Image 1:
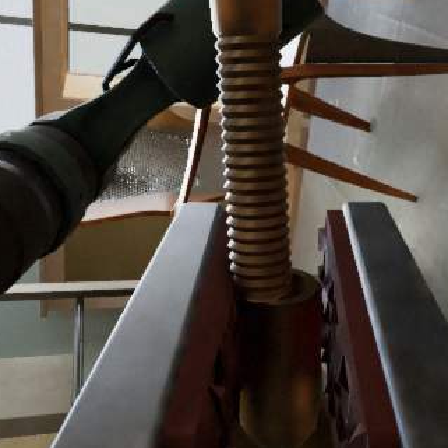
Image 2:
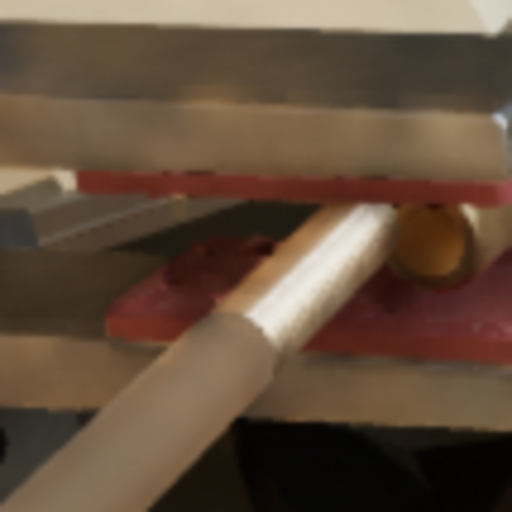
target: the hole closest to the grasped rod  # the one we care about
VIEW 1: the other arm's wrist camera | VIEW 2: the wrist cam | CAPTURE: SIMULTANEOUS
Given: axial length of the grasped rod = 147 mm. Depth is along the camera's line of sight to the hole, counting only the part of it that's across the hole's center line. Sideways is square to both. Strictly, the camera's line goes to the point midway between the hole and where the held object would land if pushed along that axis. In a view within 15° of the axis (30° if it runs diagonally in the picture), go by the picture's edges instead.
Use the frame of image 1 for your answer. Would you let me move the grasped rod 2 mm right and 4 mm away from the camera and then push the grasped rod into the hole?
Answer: Not yet. Tilt the grasped rod's rear end 2° right and 8° toward the camera, pivoting on its leading end. Then make that move, and guide it straight in.
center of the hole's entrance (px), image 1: [278, 284]
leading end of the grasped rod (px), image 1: [262, 295]
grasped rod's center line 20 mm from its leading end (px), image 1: [251, 97]
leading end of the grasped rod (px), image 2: [364, 223]
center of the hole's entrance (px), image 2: [425, 237]
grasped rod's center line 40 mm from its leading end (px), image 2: [147, 436]
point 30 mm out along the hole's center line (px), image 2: [224, 407]
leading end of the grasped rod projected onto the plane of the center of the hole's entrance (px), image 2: [372, 217]
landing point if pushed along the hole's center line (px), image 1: [262, 305]
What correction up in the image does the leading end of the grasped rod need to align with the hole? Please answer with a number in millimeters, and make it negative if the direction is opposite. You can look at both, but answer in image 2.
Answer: -4
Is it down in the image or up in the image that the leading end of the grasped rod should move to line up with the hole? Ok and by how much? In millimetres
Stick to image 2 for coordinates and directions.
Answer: down, 4 mm
